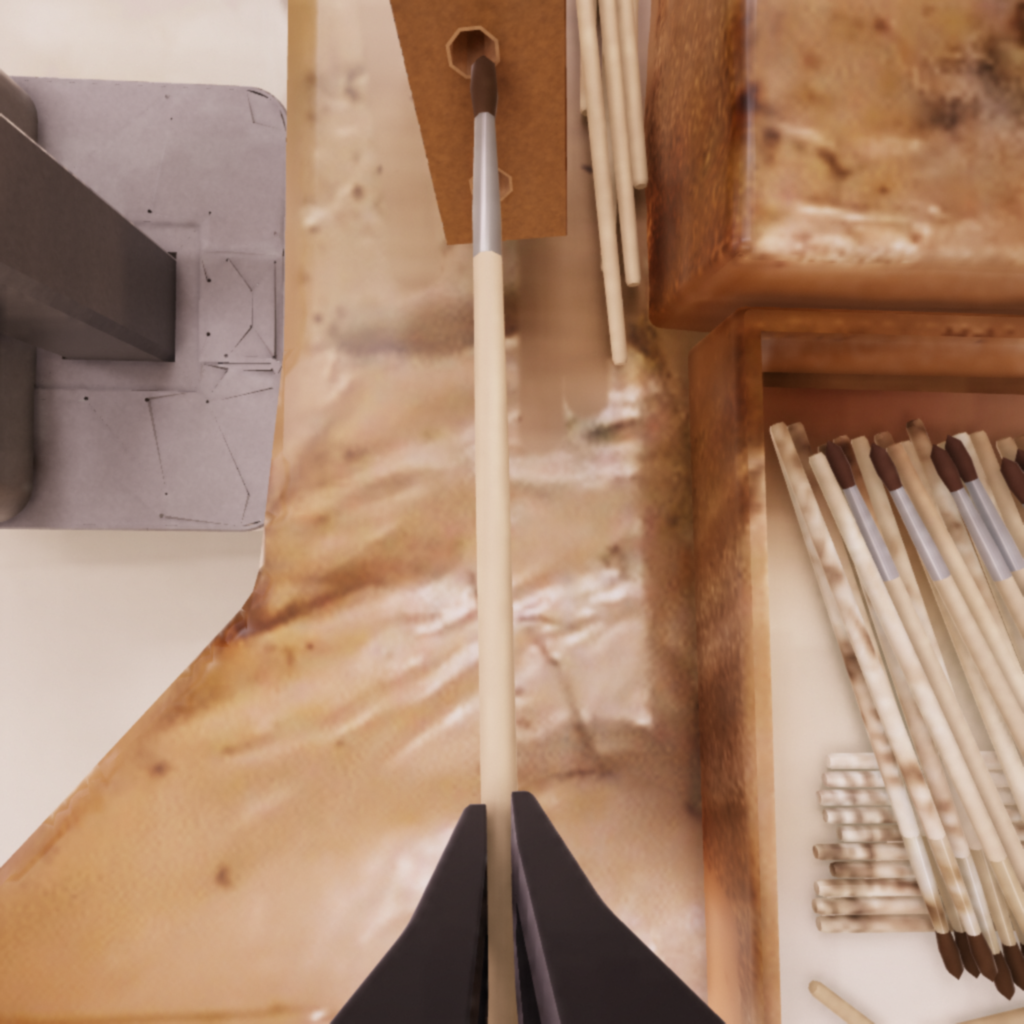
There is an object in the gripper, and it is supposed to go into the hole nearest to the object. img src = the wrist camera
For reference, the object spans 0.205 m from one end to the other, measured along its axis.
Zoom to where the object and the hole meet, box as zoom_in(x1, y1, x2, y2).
zoom_in(390, 0, 550, 160)
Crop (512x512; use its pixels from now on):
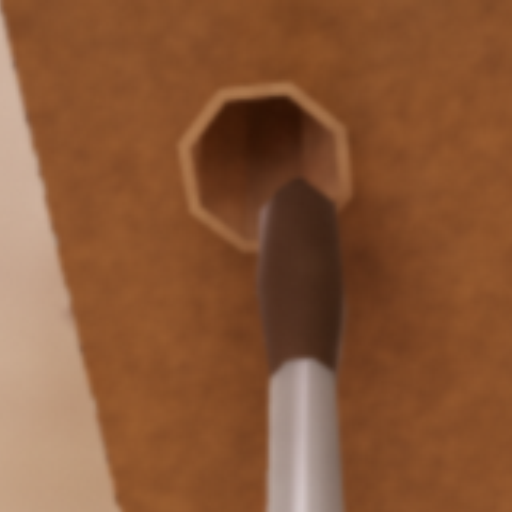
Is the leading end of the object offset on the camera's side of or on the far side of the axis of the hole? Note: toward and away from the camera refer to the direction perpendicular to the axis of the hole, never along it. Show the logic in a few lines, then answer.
Leading end at (299, 175), hole at (266, 170)
Gap along the axis ≈ 1.4 mm
Pushed straight in, it lands at (298, 161)
Its miss has a component of 9.1 px towards the camera
Scale that way ≈ 14.15 px/mm
Offset = 9.1 / 14.15 = 0.6 mm
Answer: camera's side
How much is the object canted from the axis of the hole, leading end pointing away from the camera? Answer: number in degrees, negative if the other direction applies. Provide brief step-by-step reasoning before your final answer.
Leading end at (299, 175)
20 mm back along its center line: (304, 408)
If it were straight, that would be at (303, 386)
The difference has a component of 22.9 px away from the camera
At about 13.33 px/mm, that's 22.9 / 13.33 = 1.7 mm
Its back end leans asin(1.7 / 20) = 5° that way, so its leading end points towards the camera
Answer: -5
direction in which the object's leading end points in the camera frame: [-0.03, -0.96, 0.27]
